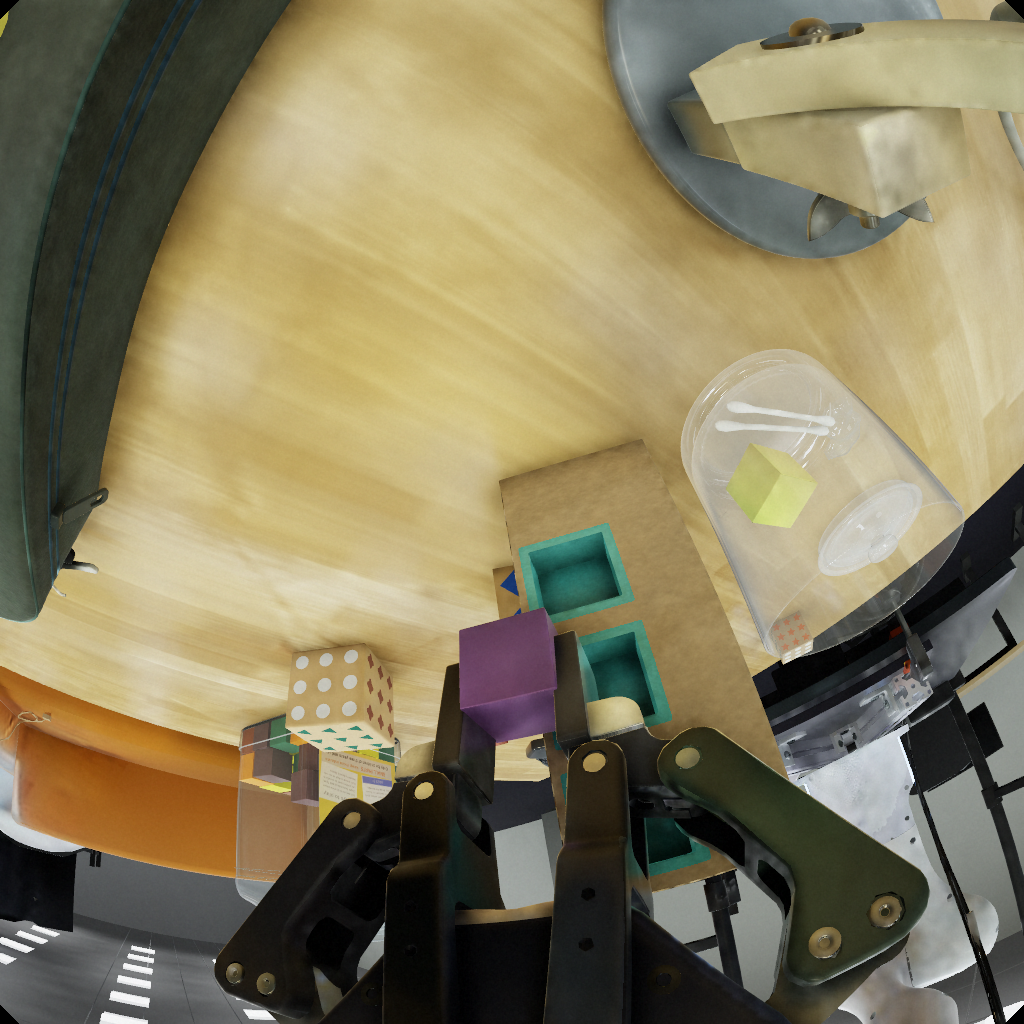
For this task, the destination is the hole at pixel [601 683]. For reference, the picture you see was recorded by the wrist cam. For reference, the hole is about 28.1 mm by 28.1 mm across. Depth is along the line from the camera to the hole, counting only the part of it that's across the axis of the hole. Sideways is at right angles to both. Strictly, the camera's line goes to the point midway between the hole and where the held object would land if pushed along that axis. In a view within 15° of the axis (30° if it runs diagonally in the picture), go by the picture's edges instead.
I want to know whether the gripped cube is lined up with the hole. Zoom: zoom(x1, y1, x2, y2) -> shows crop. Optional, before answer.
zoom(340, 490, 740, 890)
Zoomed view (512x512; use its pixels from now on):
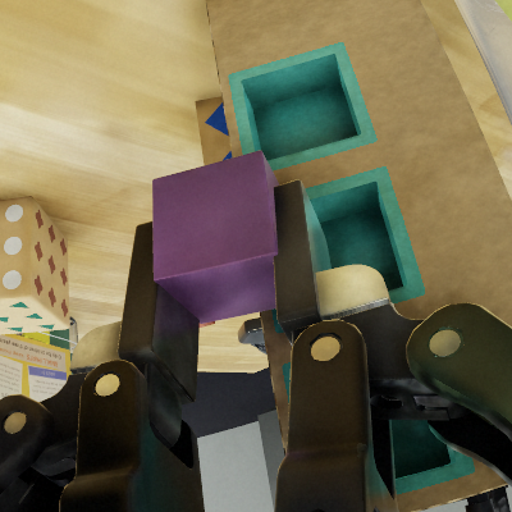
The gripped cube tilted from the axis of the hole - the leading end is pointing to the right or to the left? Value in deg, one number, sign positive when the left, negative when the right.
-2
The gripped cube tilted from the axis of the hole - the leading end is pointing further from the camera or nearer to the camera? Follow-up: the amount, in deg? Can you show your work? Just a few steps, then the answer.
If it were straight, the gripped cube would be seen about 23° from end-on
It's seen about 31° from end-on
Its tail end leans 31 - 23 = 8° further from the camera, so its leading end points nearer to the camera
Final answer: nearer, 8 degrees
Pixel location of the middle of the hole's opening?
(334, 247)
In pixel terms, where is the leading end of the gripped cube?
(247, 265)
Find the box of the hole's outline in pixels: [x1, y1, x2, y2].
[266, 180, 408, 317]
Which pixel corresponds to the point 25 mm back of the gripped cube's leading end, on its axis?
(210, 214)
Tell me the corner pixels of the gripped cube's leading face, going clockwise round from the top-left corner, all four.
(194, 232), (291, 207), (308, 301), (199, 324)
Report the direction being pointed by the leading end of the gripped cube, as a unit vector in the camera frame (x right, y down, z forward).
[0.34, 0.70, 0.63]
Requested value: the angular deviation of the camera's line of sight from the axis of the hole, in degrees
21 degrees
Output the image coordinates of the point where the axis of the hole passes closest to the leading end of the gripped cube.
(332, 242)
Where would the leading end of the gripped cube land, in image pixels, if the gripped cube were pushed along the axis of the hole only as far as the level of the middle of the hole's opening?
(250, 270)
